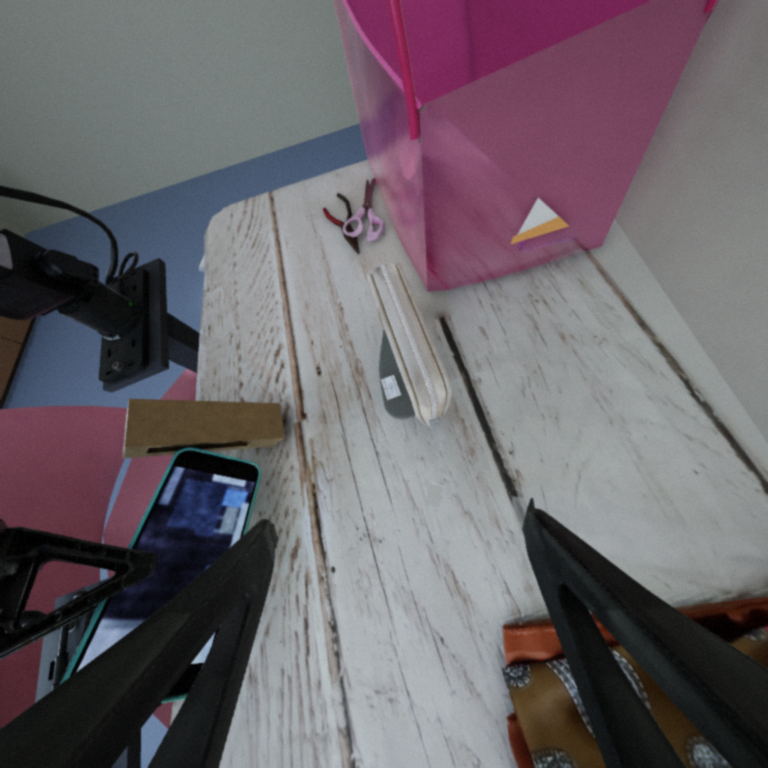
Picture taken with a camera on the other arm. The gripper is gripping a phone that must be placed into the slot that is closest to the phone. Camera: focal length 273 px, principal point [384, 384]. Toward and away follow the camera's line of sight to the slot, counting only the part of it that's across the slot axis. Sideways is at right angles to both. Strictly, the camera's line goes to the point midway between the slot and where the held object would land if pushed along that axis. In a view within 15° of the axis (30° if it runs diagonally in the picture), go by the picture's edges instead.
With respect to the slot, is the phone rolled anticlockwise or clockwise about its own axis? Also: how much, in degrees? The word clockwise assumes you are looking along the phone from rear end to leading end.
Anticlockwise, 1°

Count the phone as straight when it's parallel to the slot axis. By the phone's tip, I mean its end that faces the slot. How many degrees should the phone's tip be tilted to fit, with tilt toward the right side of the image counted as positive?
-19°

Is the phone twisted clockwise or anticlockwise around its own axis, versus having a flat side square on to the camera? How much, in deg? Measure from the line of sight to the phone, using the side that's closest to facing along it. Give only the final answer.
Clockwise, 7°

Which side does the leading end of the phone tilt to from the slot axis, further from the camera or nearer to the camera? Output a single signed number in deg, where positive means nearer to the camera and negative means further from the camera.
-11

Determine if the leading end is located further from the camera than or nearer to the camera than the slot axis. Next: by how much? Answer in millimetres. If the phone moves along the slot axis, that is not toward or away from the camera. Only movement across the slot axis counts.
Hard to tell from this view: probably between 5 mm nearer and 9 mm further. A closer look or another angle would help.

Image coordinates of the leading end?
[223, 456]

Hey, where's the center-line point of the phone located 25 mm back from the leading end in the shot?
[214, 481]

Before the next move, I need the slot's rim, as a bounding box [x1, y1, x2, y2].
[146, 441, 252, 453]

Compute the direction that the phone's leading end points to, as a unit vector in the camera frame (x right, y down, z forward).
[-0.05, -0.75, 0.66]

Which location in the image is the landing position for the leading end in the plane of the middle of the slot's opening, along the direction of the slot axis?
[222, 446]

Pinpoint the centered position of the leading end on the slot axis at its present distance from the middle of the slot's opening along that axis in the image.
[204, 458]

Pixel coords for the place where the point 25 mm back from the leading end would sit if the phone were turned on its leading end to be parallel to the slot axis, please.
[224, 482]
